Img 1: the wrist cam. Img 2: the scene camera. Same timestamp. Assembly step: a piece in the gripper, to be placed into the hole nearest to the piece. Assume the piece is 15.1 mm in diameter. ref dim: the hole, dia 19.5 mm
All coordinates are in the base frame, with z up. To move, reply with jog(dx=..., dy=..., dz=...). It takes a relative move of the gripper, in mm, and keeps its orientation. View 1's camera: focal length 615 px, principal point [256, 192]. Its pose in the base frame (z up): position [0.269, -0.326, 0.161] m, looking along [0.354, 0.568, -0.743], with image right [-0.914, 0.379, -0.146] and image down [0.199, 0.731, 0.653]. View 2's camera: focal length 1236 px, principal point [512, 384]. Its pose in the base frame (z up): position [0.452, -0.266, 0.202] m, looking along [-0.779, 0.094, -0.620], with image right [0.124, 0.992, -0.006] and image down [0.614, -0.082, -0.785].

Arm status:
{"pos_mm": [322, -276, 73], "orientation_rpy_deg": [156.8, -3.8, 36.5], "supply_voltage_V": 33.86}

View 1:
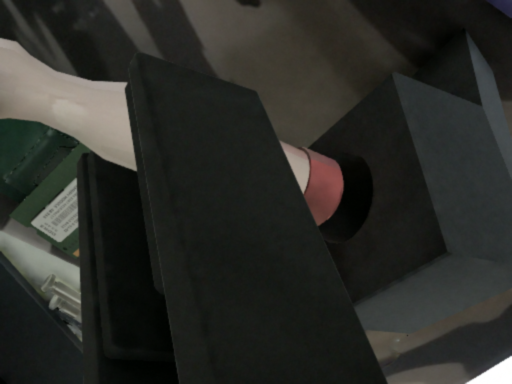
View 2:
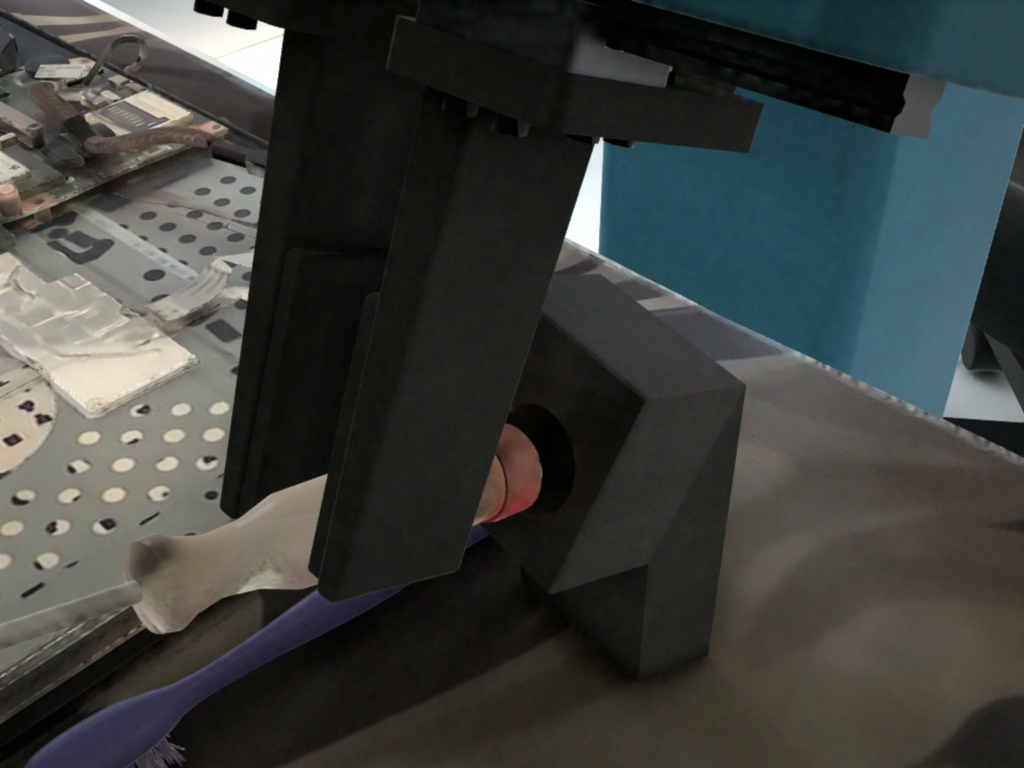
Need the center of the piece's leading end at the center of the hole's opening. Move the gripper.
jog(dx=-2, dy=3, dz=-2)
